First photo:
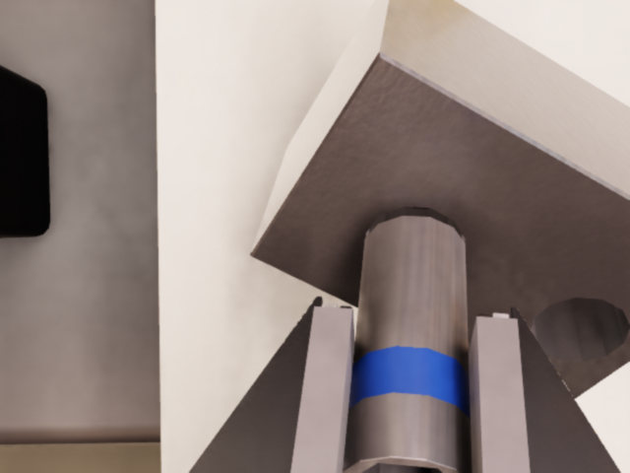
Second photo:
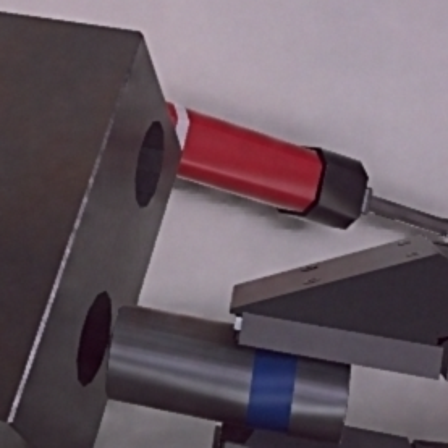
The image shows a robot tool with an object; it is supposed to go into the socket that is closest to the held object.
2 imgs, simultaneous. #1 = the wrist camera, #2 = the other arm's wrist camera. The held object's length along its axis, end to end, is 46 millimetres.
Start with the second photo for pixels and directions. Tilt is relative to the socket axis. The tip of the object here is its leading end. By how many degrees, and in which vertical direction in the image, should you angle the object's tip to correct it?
4° up
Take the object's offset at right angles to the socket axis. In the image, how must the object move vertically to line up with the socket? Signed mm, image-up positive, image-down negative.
+1.3 mm
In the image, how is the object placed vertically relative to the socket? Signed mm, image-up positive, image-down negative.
-1.3 mm
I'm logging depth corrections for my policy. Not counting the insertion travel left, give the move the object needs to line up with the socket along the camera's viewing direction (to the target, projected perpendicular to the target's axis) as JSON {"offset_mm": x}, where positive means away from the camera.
{"offset_mm": 4.5}
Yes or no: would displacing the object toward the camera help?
No
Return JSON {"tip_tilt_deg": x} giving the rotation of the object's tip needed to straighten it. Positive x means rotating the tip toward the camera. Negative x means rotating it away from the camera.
{"tip_tilt_deg": -9}
